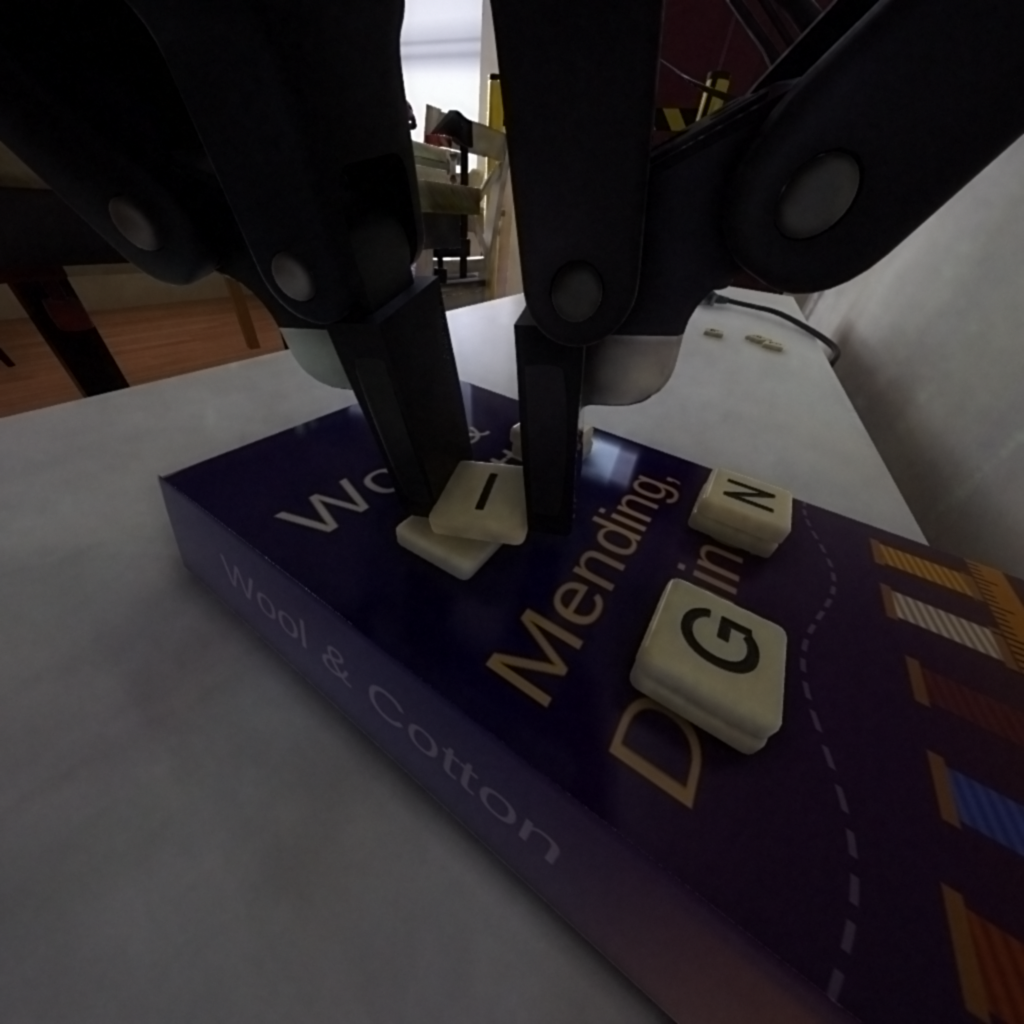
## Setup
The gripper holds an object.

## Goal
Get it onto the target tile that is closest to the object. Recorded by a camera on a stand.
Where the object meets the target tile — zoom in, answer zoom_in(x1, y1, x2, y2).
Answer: zoom_in(360, 380, 650, 670)
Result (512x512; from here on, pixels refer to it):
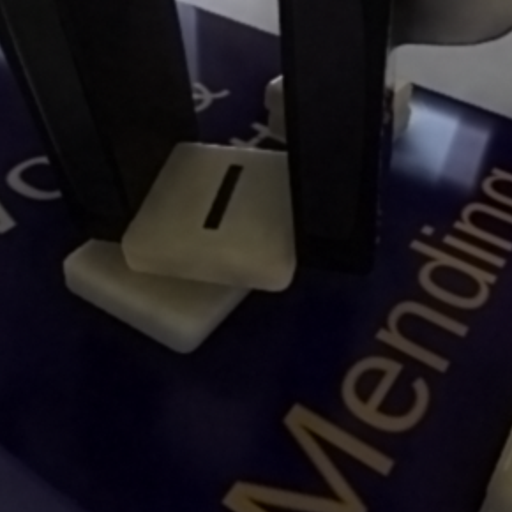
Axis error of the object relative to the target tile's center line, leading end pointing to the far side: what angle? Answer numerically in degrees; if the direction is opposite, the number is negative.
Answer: +5.5
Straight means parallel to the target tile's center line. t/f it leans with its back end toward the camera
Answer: true
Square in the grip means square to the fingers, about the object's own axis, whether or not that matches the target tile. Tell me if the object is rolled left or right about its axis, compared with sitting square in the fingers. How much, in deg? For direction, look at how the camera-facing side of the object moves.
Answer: 1.2° right
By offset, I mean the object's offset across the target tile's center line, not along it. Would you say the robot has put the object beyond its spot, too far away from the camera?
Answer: Yes
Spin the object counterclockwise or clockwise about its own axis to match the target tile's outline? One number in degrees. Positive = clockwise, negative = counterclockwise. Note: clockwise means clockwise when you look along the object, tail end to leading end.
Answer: +17.9
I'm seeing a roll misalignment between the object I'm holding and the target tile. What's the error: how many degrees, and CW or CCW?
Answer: 17.9° CCW
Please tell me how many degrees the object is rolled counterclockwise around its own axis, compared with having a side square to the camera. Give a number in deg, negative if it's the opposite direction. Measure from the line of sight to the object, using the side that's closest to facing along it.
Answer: -22.3
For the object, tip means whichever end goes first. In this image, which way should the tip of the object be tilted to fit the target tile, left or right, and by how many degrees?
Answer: Left, 9.4 degrees
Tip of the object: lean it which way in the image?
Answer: Left
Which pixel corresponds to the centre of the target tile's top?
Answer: (172, 250)
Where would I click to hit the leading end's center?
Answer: (227, 222)
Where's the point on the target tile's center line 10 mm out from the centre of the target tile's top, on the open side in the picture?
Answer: (172, 183)
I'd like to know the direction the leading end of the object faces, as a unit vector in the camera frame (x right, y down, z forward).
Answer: [0.06, 0.70, 0.71]
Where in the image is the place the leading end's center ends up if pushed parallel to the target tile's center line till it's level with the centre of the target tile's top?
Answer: (225, 247)
